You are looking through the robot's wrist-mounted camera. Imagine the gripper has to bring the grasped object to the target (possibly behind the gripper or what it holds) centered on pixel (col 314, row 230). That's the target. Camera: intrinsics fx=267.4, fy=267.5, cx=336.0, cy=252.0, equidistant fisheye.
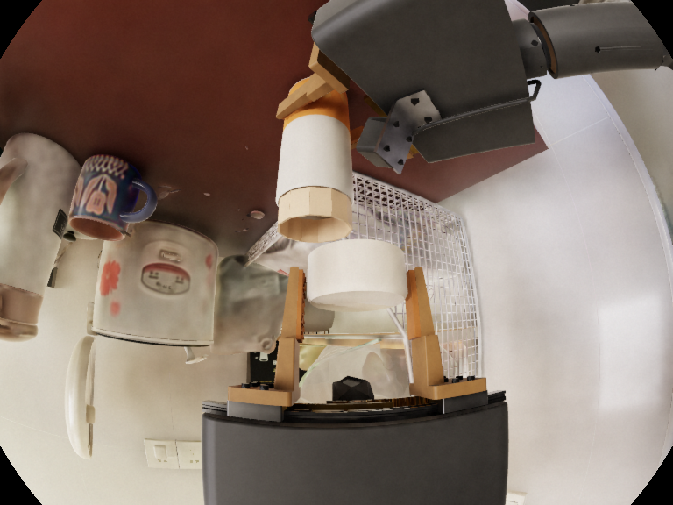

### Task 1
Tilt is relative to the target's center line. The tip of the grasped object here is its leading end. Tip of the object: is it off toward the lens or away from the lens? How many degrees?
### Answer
Away from the lens, 6°
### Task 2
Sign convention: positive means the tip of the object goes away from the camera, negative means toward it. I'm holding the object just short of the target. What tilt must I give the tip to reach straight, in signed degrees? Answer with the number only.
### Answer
-6
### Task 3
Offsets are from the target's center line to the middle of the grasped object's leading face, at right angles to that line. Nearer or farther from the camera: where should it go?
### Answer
farther
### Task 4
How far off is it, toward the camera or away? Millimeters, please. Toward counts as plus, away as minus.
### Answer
+18.4 mm
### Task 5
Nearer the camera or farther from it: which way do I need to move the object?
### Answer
Farther from it.
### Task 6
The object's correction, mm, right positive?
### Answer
-23.7 mm
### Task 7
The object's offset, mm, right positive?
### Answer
23.7 mm
